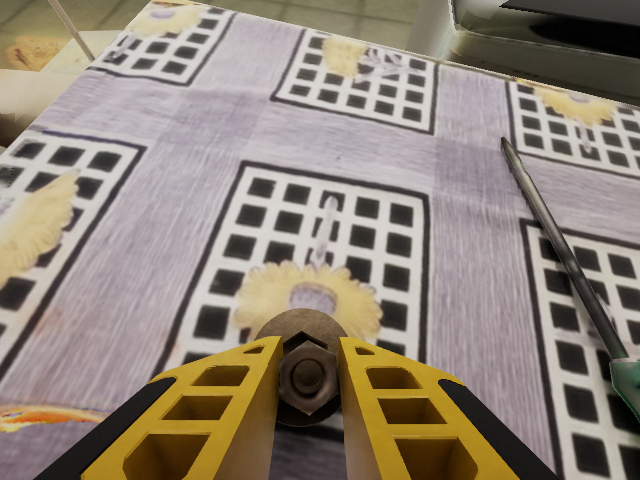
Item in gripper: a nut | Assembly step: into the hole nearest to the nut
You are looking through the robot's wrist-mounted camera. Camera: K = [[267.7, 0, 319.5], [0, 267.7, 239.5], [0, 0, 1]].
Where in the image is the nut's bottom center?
(308, 371)

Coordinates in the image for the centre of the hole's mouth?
(302, 362)

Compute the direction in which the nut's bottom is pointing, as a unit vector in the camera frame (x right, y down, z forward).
[-0.02, 0.32, 0.95]

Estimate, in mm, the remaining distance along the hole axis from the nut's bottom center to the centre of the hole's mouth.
Hard to tell from nearly end-on: about 0 to 7 mm. A side view would settle it.

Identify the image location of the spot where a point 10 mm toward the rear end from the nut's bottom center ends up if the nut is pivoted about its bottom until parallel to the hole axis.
(309, 371)

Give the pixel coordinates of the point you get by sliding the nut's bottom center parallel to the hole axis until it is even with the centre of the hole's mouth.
(308, 371)

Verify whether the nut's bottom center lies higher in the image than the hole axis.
no

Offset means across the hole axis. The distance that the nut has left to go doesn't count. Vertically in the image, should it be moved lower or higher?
Higher

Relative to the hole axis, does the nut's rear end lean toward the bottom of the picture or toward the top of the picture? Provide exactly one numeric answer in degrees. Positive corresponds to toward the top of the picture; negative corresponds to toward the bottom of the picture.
-7
